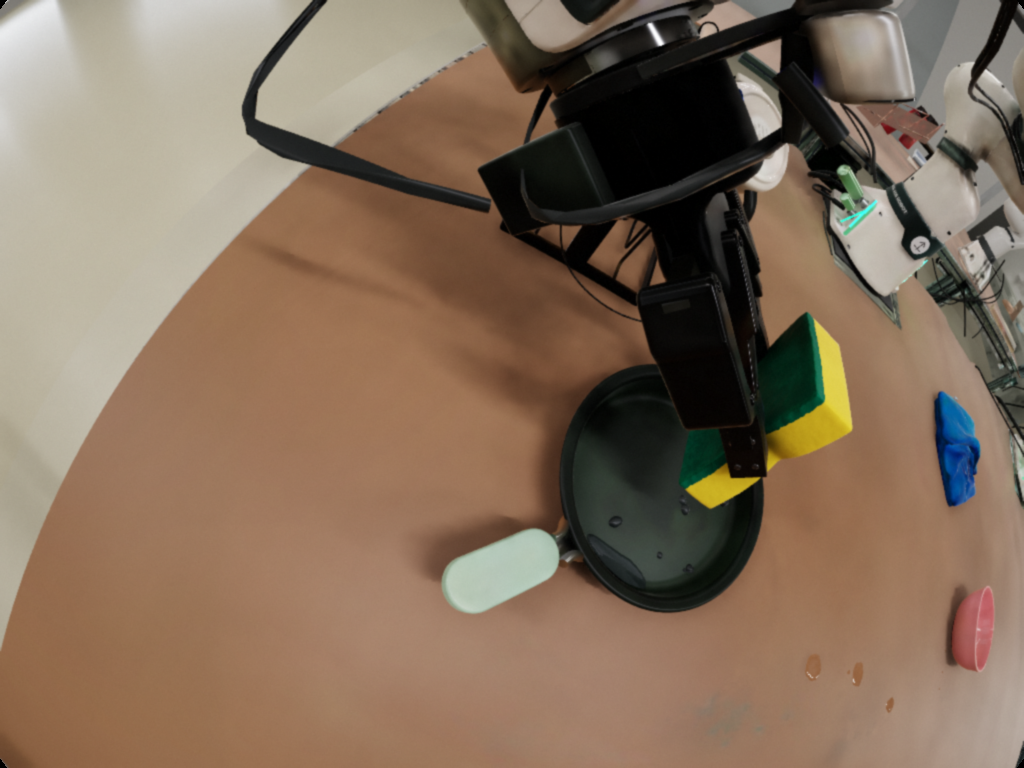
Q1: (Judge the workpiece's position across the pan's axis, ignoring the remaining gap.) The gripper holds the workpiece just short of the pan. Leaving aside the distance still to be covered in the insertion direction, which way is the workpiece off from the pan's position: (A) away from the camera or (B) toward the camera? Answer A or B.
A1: A

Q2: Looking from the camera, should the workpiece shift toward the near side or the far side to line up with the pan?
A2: Near side

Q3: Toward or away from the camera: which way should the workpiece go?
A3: Toward the camera

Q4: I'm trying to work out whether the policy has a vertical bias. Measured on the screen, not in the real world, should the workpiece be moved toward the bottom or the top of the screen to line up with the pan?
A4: Bottom

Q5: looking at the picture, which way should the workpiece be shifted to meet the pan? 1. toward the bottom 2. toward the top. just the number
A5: 1

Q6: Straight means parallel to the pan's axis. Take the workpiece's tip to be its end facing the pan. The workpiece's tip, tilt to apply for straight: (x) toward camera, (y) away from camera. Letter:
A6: y

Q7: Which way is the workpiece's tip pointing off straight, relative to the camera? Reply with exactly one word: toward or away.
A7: toward

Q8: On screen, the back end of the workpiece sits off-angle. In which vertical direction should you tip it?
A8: Down

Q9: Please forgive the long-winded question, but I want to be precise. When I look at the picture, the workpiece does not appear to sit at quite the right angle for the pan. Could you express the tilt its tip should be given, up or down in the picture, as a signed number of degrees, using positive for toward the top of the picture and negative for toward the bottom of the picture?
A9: +9°

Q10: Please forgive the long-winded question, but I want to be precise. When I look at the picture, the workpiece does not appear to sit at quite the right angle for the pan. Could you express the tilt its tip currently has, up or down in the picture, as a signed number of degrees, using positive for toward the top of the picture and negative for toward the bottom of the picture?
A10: -9°
